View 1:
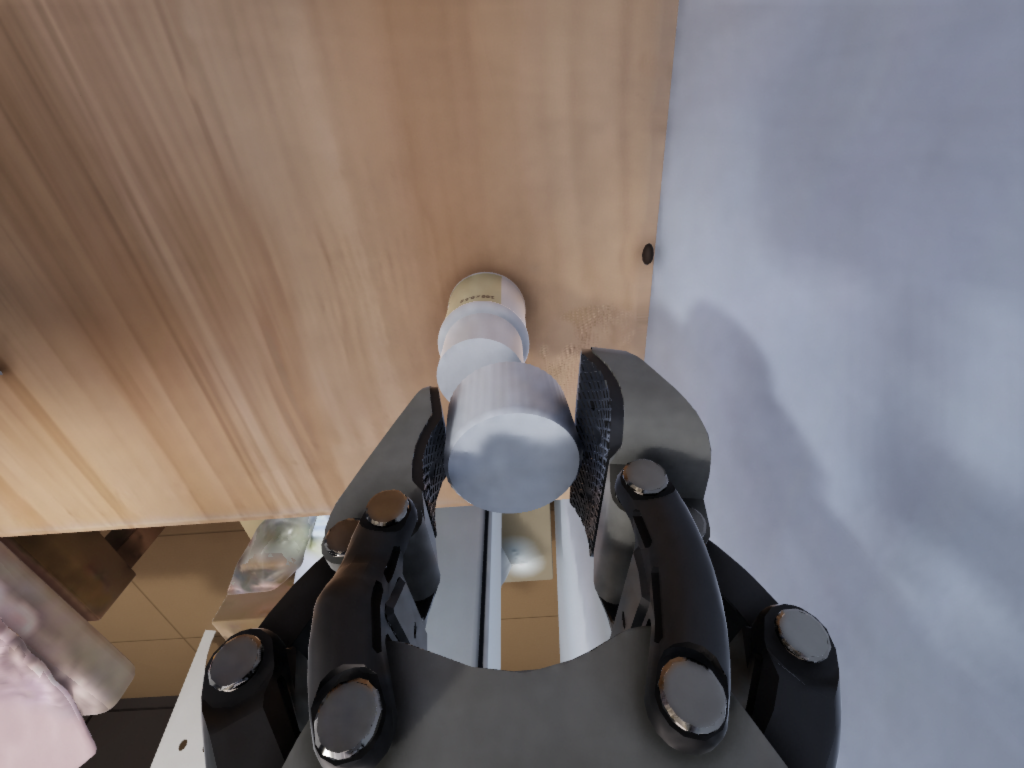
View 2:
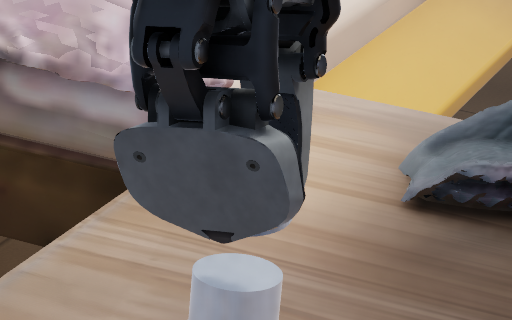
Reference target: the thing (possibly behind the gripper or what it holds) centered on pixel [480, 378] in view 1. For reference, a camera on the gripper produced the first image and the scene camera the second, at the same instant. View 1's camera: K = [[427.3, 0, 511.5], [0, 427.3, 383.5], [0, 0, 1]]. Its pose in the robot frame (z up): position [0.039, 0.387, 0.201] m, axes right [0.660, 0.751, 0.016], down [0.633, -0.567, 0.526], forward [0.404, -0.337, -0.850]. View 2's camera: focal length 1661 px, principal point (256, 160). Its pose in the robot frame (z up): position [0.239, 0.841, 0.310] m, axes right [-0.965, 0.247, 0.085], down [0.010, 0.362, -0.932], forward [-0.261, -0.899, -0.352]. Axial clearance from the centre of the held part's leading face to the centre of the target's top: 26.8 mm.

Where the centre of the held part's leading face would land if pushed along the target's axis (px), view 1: (507, 370)
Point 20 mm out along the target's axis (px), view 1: (478, 409)
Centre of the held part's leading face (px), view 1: (507, 414)
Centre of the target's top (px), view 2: (237, 272)
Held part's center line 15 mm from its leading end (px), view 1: (511, 445)
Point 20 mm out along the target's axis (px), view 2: (242, 219)
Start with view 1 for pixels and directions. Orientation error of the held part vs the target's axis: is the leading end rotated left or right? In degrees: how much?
3.5 degrees left
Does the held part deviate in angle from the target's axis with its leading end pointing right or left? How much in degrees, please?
3.5 degrees left
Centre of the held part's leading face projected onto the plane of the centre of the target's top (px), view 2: (232, 283)
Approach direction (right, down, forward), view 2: [-0.09, 0.93, 0.35]
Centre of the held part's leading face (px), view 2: (239, 212)
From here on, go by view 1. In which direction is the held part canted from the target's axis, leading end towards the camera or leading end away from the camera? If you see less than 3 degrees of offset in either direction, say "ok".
ok
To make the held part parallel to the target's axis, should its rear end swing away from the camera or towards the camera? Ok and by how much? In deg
1.0 degrees away
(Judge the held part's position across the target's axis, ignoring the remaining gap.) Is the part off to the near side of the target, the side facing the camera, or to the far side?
near
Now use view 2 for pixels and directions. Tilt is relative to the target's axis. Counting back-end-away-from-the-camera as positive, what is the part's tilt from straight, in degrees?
-3.6 degrees
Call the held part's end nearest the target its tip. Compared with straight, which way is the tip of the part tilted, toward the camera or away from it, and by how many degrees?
Away from the camera, 3.6°
